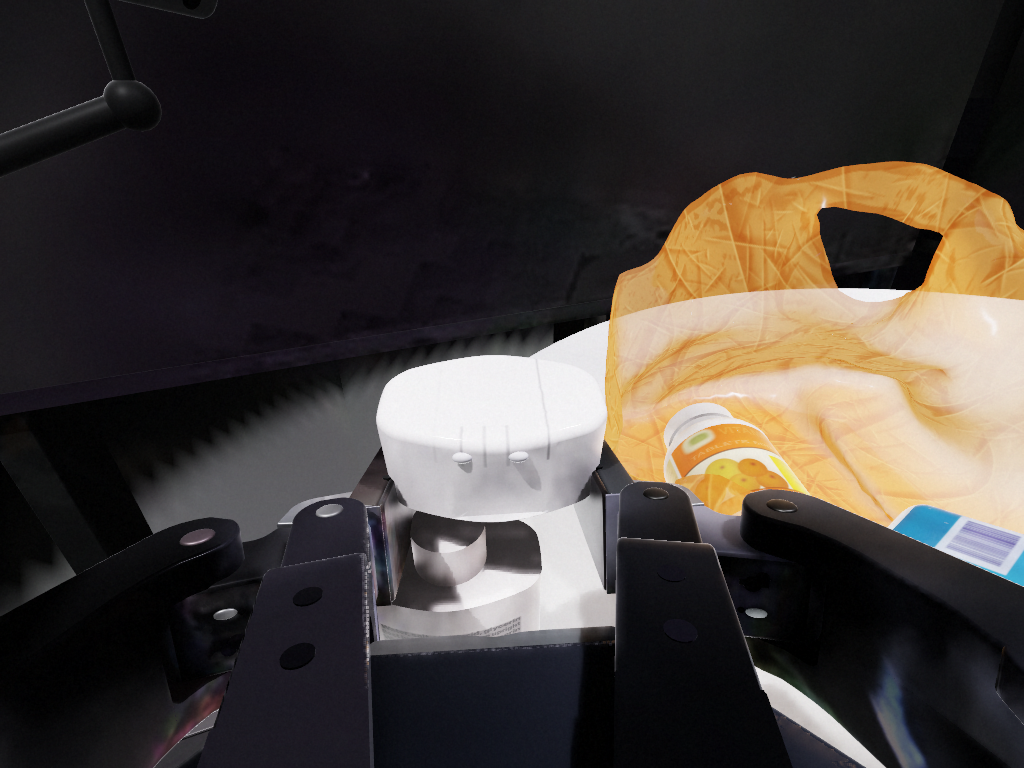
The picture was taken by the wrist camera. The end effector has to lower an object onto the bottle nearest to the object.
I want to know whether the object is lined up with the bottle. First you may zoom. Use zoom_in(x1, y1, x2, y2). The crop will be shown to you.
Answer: zoom_in(360, 300, 650, 590)
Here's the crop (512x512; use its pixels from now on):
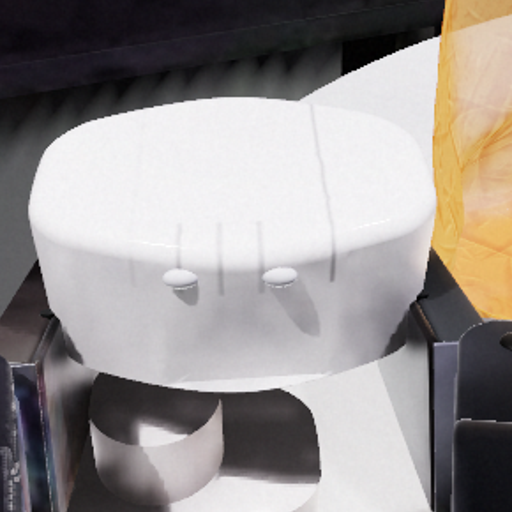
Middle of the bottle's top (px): (153, 392)
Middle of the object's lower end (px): (237, 296)
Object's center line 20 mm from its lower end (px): (234, 172)
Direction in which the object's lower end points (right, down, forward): [0.00, 0.81, 0.58]
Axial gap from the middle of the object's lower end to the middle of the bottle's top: 0.015 m
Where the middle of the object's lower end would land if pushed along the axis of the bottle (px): (240, 378)
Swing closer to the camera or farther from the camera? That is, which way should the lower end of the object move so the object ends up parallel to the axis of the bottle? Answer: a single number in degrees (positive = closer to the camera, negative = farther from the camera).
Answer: 4.8
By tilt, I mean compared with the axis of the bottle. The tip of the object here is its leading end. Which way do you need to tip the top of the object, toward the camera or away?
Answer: away
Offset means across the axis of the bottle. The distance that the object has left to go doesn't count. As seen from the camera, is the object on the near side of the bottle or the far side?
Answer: far
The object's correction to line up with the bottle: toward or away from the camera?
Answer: Toward
